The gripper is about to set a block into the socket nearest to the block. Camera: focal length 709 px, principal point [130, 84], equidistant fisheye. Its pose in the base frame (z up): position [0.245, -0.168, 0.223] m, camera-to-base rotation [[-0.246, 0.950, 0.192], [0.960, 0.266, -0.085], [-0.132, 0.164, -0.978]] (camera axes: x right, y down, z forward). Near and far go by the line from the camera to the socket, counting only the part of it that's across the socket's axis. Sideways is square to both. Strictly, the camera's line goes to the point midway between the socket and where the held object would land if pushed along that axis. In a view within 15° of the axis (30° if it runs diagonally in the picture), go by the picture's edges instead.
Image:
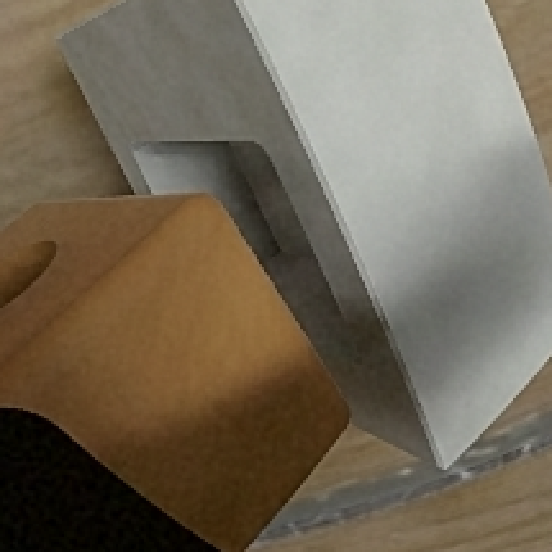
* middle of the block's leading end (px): [182, 292]
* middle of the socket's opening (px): [230, 241]
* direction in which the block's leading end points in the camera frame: [0.68, -0.53, 0.50]
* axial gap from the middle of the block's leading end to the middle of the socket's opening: 17 mm
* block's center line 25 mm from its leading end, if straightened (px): [47, 379]
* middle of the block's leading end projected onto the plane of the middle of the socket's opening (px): [263, 236]
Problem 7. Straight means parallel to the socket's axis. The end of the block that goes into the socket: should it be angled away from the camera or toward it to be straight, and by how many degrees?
Toward the camera, 7.5°
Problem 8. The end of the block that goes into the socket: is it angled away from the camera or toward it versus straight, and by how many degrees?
Away from the camera, 7.5°
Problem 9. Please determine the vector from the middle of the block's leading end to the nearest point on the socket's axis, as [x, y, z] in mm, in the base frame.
[7.1, -3.7, -12.3]
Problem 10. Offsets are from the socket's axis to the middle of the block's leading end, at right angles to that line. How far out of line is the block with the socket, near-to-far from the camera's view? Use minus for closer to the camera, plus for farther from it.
-14 mm
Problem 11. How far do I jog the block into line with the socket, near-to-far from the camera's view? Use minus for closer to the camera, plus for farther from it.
+14 mm
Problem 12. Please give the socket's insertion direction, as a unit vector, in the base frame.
[-0.57, 0.64, -0.52]
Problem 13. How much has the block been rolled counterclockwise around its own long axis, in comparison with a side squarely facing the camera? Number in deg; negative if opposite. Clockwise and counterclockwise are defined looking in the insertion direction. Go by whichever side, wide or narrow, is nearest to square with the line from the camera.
-27.0
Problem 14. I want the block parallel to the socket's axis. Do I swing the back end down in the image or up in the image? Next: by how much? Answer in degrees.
up, 10.3°
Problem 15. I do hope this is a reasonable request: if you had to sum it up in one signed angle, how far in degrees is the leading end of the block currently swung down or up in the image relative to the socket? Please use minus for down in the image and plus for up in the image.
+10.3°
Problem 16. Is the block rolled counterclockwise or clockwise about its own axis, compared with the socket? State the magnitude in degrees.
clockwise, 0.5°
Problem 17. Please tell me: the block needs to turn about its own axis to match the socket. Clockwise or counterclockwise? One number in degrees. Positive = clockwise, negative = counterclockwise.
-0.5
